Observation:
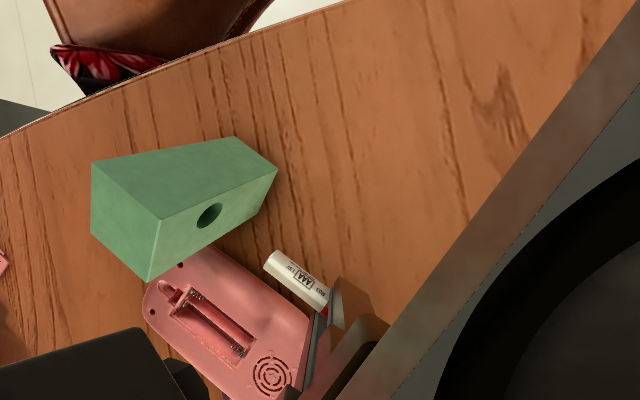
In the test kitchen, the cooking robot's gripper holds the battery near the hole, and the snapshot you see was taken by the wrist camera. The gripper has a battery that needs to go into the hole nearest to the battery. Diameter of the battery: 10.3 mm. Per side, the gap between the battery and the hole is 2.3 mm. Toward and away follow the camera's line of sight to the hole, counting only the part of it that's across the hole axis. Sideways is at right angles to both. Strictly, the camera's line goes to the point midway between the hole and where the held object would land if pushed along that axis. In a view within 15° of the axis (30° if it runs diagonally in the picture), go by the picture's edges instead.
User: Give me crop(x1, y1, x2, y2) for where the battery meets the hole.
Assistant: crop(170, 170, 360, 360)
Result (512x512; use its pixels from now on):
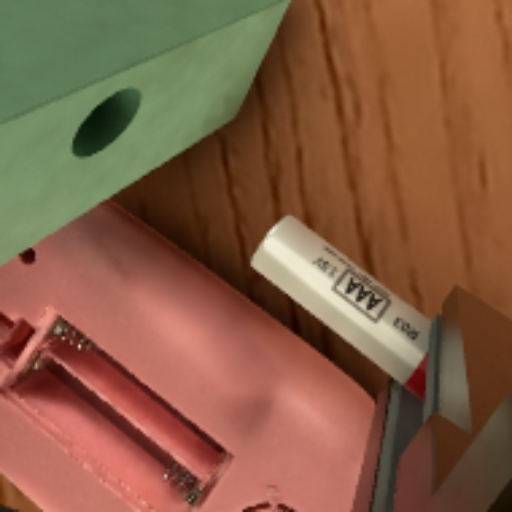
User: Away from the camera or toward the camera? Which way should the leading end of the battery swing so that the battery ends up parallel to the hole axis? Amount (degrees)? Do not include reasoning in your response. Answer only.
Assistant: Toward, 3.1°
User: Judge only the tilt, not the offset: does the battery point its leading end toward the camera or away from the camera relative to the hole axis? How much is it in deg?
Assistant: Away, 3.1°
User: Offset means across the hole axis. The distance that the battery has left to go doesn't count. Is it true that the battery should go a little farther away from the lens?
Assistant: No
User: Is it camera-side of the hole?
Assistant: No.
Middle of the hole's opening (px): x=108, y=122
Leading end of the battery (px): x=270, y=239
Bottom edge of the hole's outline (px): x=75, y=156
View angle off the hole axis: 66.1°
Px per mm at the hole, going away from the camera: 2.5
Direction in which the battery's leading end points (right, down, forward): [-0.81, -0.56, 0.18]
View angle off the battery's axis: 78.4°
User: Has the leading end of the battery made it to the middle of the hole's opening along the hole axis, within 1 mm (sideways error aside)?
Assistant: No
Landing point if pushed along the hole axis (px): x=120, y=117
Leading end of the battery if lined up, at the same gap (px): x=261, y=247
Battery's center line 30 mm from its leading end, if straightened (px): x=413, y=355
